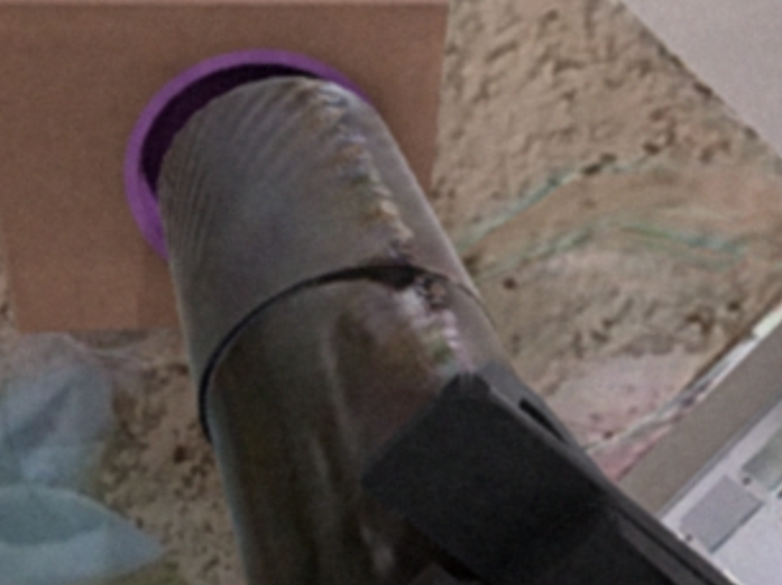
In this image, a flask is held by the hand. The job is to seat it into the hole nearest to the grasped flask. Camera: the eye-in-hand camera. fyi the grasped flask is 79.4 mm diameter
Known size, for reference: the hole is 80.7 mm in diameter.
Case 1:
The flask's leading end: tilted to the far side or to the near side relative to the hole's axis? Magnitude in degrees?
Near side, 7°
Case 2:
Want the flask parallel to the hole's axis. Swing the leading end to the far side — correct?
Yes
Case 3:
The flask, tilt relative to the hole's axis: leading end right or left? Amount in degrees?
Left, 6°
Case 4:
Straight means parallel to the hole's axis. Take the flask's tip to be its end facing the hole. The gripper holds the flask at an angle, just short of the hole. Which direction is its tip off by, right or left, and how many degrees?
Left, 6 degrees
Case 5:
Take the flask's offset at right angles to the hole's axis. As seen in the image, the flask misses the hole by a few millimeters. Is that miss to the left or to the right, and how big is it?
To the right, 6.0 mm
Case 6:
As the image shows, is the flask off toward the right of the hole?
Yes
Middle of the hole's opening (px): [261, 179]
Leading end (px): [280, 187]
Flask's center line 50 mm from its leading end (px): [314, 280]
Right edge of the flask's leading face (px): [397, 164]
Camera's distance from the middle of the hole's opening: 31.0 cm
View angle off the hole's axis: 26°
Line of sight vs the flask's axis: 34°
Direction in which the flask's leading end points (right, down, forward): [-0.23, -0.59, 0.77]
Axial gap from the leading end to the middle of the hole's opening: 7.9 mm
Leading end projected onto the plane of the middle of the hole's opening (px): [278, 177]
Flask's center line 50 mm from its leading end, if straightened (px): [293, 267]
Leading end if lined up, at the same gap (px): [262, 190]
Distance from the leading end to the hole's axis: 6.0 mm
